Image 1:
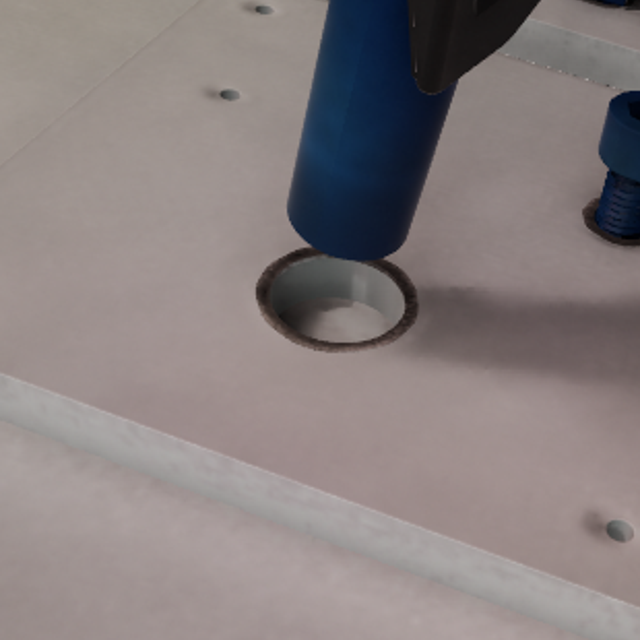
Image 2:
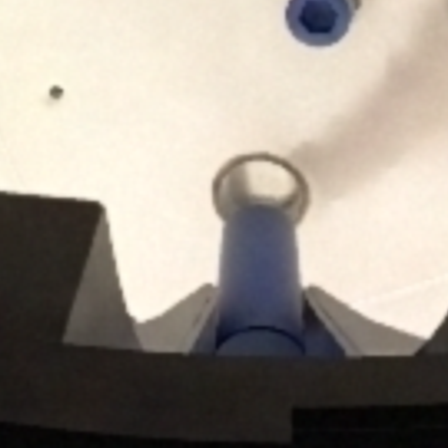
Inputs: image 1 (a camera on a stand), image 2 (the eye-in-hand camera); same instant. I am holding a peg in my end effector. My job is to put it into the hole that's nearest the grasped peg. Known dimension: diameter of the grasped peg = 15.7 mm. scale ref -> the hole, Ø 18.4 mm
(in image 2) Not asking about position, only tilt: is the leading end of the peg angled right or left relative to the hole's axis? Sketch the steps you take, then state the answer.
Leading end at (259,236)
30 mm back along its center line: (259,308)
If it were straight, that would be at (229,305)
The difference has a component of 28.0 px right
At about 5.63 px/mm, that's 28.0 / 5.63 = 5.0 mm
Its rear end leans asin(5.0 / 30) = 10° that way, so its leading end points left
Answer: Left
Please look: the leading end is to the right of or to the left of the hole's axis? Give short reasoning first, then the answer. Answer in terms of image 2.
Leading end at (259,236), hole at (260,197)
Gap along the axis ≈ 15.9 mm
Pushed straight in, it lands at (271,206)
Its miss has a component of 13.1 px right
Scale that way ≈ 4.47 px/mm
Offset = 13.1 / 4.47 = 2.9 mm
Answer: Right
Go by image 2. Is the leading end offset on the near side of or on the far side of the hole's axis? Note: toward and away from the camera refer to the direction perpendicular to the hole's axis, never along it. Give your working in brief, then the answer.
Image 2: leading end at (259,236), hole at (260,197)
Image 1: leading end at (348,217), hole at (338,297)
Let g be the gap along the axis, d the offset away from image 2's camera, and s the offset to the right in image 2
s ≈ 2.9 mm
In image 2 it looks 7.8 mm out along the axis: 0.43 g + 0.9 d - 0.01 s = 7.8
In image 1 it looks 10.1 mm out along the axis: 0.76 g - 0.3 d - 0.58 s = 10.1
Solving: g = 15.9 mm, d = 1.1 mm
Answer: Far side
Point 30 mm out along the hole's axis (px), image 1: (355,106)
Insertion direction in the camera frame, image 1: [-0.15, 0.69, 0.71]
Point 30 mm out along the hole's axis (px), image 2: (234,256)
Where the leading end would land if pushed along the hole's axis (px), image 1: (339,312)
